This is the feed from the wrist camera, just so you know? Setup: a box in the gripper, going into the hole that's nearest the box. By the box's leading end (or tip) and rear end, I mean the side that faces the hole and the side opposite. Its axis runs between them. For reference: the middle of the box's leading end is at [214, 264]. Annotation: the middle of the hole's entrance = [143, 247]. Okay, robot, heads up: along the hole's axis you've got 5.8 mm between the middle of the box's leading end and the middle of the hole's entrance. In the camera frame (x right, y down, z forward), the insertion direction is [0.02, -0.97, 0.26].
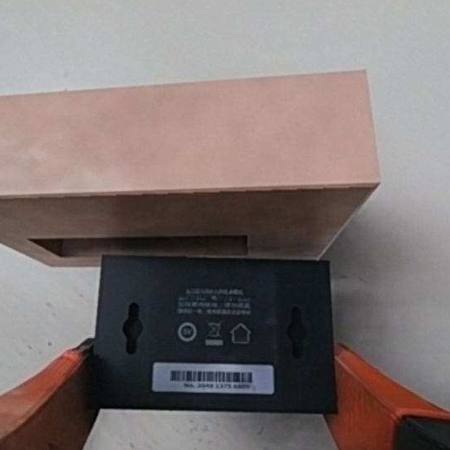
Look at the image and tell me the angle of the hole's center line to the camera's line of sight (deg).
71.7°
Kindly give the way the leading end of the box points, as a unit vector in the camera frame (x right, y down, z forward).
[0.02, -0.98, 0.19]
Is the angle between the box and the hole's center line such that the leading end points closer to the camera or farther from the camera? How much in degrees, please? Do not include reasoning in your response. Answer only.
closer, 3.8°
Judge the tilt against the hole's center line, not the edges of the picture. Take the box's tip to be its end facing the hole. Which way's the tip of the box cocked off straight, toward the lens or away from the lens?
Toward
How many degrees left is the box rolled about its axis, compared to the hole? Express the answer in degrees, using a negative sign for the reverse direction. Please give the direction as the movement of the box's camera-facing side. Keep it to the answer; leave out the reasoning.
-7.0
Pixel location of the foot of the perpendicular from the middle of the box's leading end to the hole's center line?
[141, 261]
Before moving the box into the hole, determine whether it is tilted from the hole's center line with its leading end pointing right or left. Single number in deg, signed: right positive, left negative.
-0.4
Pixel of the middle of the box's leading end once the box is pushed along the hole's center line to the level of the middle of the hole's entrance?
[214, 250]
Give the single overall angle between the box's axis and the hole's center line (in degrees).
3.8°
